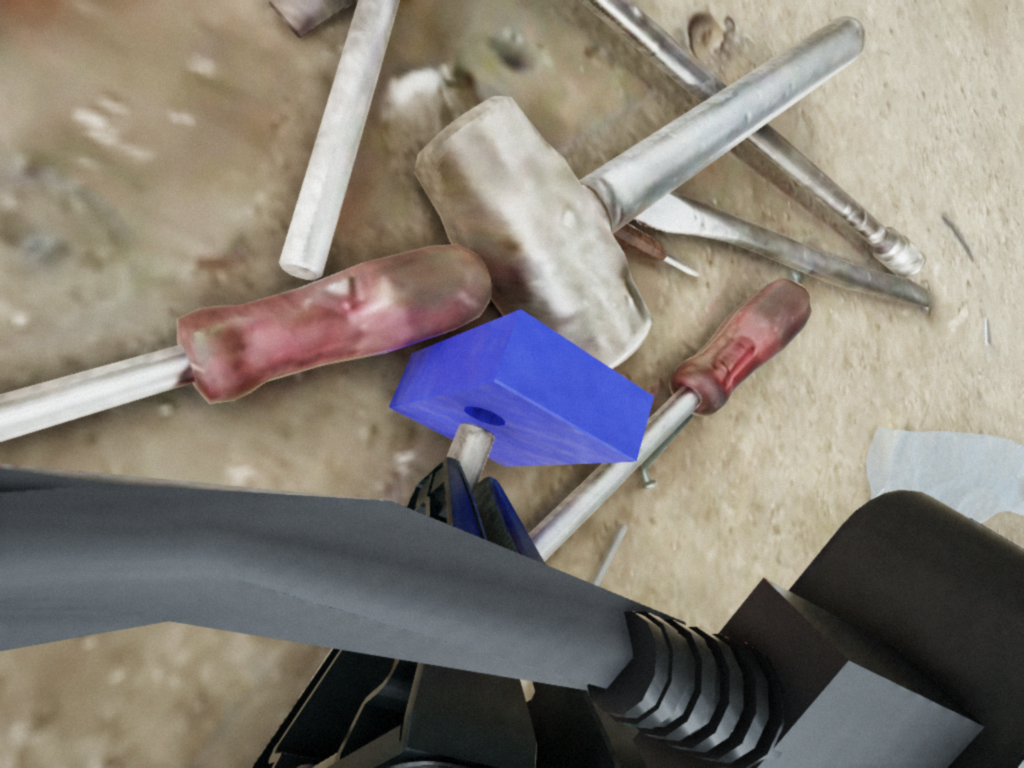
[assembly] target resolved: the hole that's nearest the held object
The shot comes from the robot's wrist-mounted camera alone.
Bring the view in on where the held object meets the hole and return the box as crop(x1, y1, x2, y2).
crop(430, 370, 550, 490)
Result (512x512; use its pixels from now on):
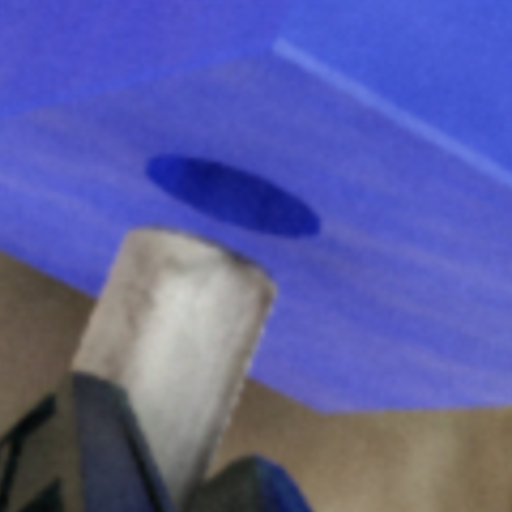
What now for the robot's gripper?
Swing the held object's rear end 3 degrees towards the camera, pivoting on its leading end. Move the held object 4.9 mm away from the camera. Then push it straight in.
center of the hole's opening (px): (233, 197)
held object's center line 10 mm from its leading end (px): (145, 407)
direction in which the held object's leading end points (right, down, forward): [0.34, -0.89, 0.29]
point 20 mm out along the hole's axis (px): (121, 496)
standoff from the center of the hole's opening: 5.3 mm
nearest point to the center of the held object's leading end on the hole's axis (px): (204, 274)
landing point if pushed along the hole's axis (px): (235, 173)
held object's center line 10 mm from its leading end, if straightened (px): (148, 406)
